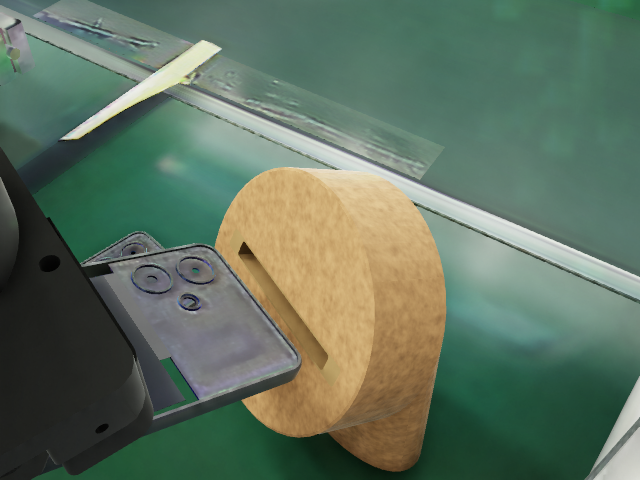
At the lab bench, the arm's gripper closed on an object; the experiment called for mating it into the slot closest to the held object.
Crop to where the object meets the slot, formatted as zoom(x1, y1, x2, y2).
zoom(90, 130, 410, 450)
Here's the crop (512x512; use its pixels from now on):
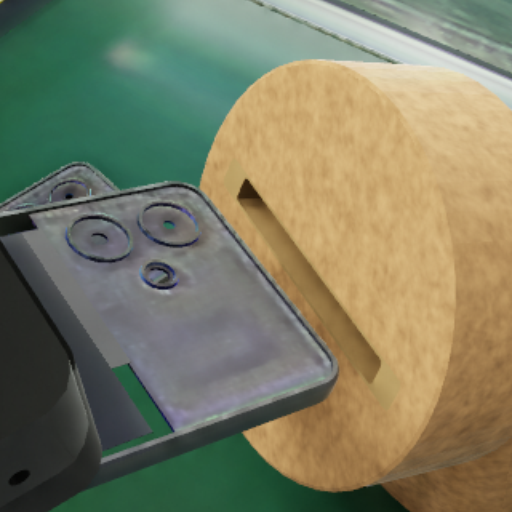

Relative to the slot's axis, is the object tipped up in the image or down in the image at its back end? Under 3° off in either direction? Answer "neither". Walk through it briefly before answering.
Leading end at [265, 278]
50 mm back along its center line: [95, 327]
If it were straight, that would be at [89, 294]
The difference has a component of 33.0 px down in the image
At about 4.29 px/mm, that's 33.0 / 4.29 = 7.7 mm
Its back end leans asin(7.7 / 50) = 9° that way, so its leading end points up in the image
Answer: Down

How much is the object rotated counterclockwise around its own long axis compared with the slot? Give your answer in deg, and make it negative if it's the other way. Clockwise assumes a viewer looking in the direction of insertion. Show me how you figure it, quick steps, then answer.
Across its leading end, its midline runs from [197, 193] to [340, 373]
Matched to the slot, that would run from [195, 197] to [342, 369]
So it's rolled about 3° clockwise
Answer: -3

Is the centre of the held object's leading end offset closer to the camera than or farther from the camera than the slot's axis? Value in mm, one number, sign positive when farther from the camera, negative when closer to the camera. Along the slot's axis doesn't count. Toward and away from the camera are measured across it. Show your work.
Leading end at [265, 278], slot at [303, 274]
Gap along the axis ≈ 19.6 mm
Pushed straight in, it lands at [324, 273]
Its miss has a component of 20.2 px closer to the camera
Scale that way ≈ 2.2 px/mm
Offset = 20.2 / 2.2 = 9.2 mm
Answer: -9.2
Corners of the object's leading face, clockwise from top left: [200, 183], [345, 363], [335, 383], [193, 202]
